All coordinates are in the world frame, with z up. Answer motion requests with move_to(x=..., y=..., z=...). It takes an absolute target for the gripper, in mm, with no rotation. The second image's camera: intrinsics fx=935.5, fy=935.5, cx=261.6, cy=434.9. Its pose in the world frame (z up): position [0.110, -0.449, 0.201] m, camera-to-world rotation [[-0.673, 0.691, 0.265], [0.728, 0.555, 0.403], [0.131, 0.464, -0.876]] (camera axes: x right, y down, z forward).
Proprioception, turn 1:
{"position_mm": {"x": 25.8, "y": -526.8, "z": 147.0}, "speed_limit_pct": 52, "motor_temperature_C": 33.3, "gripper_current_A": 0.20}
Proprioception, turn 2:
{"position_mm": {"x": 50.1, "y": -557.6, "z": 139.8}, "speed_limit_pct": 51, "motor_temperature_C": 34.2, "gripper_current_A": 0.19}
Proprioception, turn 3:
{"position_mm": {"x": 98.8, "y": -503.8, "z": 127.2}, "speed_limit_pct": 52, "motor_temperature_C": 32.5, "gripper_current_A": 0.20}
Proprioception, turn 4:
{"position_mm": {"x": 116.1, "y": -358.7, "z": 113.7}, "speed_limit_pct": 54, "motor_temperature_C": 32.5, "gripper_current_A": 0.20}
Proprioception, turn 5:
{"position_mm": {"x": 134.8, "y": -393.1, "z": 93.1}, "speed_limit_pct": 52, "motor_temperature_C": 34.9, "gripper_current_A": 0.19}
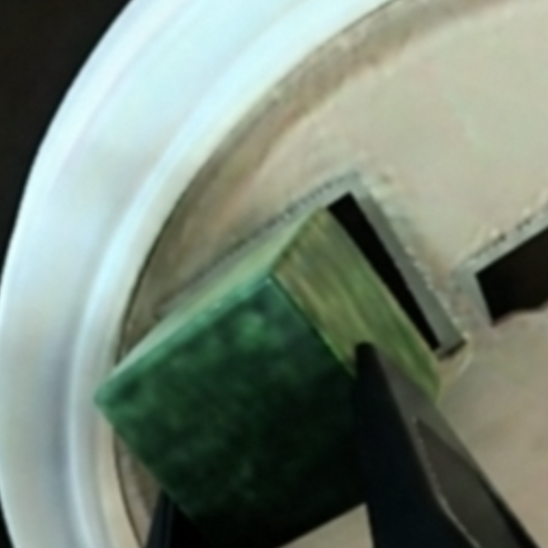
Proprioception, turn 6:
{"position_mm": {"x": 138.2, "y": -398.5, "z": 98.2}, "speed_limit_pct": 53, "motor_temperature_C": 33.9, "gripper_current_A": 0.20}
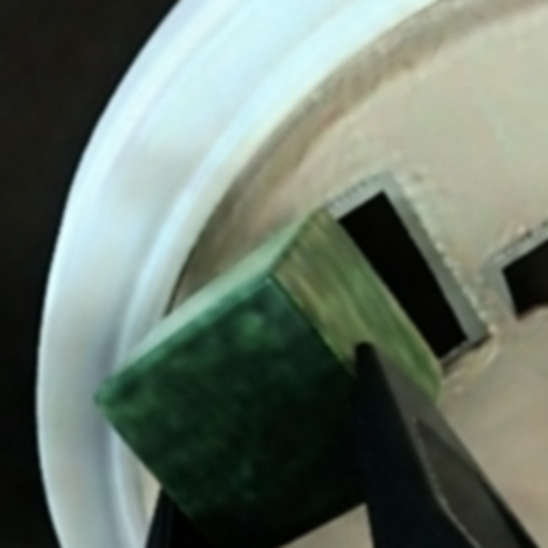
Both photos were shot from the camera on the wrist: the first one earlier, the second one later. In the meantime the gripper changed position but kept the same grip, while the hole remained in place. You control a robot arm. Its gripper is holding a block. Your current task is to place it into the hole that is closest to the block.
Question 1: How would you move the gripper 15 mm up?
move_to(x=138.2, y=-398.5, z=113.2)
